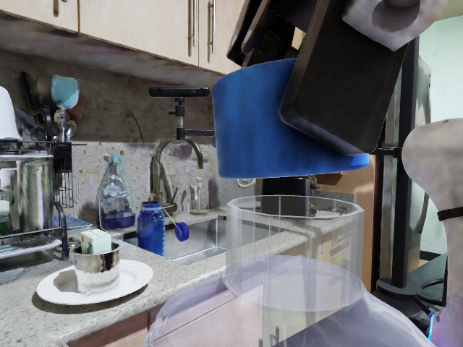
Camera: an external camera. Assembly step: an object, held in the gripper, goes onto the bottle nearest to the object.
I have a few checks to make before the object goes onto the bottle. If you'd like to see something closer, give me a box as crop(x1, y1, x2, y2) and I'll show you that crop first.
crop(160, 0, 410, 250)
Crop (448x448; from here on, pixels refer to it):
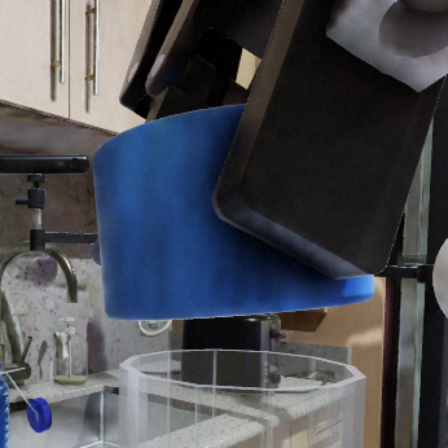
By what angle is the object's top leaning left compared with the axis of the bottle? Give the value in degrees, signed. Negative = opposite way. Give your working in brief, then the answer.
Bottom at (235, 310)
20 mm back along its center line: (225, 186)
If it were straight, that would be at (238, 185)
The difference has a component of 12.8 px left
At about 6.36 px/mm, that's 12.8 / 6.36 = 2.0 mm
Its top leans asin(2.0 / 20) = 6° that way, so its bottom points right
=> 6
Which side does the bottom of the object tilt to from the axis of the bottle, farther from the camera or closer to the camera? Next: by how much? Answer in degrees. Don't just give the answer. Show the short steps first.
If it were straight, the object would be seen about 86° from end-on
It's seen about 87° from end-on
Its top leans 87 - 86 = 1° farther from the camera, so its bottom points closer to the camera
=> 1 degree closer
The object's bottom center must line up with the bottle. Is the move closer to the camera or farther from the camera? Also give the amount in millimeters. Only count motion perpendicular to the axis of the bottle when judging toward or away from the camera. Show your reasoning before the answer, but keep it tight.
Bottom at (235, 310), bottle at (236, 365)
Gap along the axis ≈ 8.1 mm
Pushed straight on, it lands at (233, 360)
Its miss has a component of 5.4 px farther from the camera
Scale that way ≈ 1.0 px/mm
Offset = 5.4 / 1.0 = 5.4 mm
=> 5.4 mm closer
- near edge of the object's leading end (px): (234, 319)
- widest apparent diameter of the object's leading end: 269 px
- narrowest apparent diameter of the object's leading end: 15 px
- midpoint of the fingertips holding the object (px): (197, 276)
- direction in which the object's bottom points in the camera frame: [0.09, 1.00, 0.04]
